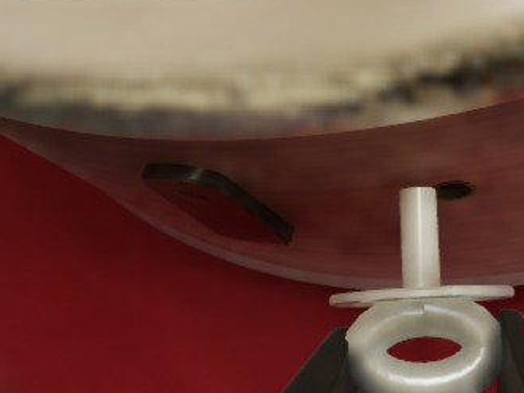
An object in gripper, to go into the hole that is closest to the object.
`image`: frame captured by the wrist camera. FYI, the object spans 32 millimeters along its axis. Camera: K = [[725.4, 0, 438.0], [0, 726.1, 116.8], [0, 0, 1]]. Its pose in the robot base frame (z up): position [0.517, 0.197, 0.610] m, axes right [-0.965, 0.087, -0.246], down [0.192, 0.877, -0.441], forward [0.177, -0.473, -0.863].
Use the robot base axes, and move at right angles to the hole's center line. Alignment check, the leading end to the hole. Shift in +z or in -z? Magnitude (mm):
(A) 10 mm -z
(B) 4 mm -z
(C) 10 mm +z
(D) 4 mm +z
A
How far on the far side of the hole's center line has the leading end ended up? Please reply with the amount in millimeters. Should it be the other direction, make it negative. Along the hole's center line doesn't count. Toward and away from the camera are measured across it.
-9
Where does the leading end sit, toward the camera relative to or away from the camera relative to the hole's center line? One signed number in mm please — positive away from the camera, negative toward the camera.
-9
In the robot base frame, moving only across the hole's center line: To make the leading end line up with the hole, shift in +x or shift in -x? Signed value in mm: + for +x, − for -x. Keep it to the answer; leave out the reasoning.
-3
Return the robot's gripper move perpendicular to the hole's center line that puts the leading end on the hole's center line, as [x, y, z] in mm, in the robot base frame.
[-3.5, 0.1, -9.7]
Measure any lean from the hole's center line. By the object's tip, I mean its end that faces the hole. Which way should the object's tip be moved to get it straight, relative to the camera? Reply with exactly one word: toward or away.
away
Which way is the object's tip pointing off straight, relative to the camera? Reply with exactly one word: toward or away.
toward
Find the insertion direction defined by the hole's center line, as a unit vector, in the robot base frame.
[-0.03, -1.00, 0.00]
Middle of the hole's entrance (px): (452, 192)
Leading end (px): (417, 190)
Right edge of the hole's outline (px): (471, 191)
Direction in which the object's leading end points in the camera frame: [-0.05, -0.96, 0.27]
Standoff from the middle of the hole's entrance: 3 mm
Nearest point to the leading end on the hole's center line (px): (453, 207)
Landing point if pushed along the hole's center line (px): (416, 174)
